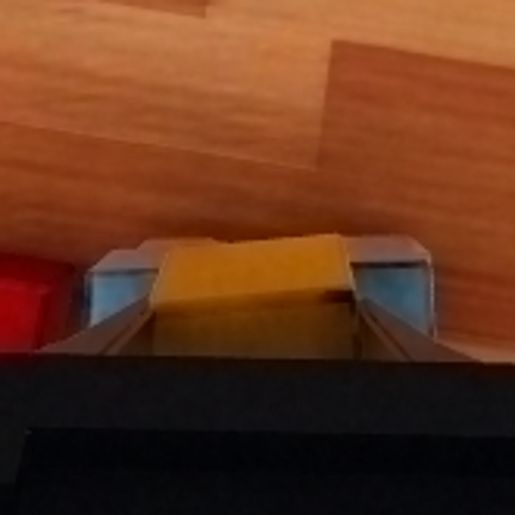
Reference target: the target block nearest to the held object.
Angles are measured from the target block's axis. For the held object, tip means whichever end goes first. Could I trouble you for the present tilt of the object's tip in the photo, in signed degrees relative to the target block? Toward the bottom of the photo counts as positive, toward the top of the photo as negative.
-8°

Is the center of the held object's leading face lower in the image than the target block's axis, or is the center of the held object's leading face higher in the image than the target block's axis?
higher

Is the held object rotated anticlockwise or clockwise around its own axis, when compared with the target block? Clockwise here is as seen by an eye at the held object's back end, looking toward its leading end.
anticlockwise

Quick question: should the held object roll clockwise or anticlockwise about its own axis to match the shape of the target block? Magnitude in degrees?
3° clockwise
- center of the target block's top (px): (259, 361)
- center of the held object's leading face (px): (262, 333)
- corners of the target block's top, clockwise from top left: (83, 270), (430, 259), (445, 456), (76, 470)
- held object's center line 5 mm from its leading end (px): (261, 345)

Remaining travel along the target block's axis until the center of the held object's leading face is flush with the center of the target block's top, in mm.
Hard to tell from nearly end-on: roughly 0 to 19 mm. A look from the side would settle it.
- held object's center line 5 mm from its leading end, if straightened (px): (262, 340)
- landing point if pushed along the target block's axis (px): (262, 328)
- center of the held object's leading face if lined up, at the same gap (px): (259, 367)
